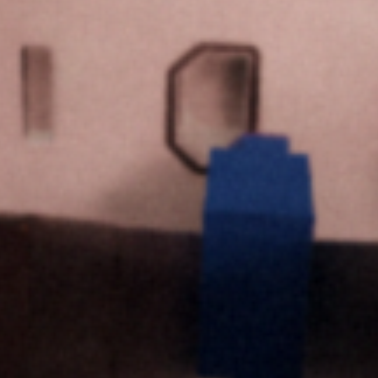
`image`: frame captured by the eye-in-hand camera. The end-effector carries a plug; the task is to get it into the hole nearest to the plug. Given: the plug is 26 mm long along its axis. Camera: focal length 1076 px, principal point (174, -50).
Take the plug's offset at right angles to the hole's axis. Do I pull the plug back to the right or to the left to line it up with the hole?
left

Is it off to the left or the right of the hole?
right

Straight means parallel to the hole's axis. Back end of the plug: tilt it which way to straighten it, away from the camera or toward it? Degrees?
Away from the camera, 5°
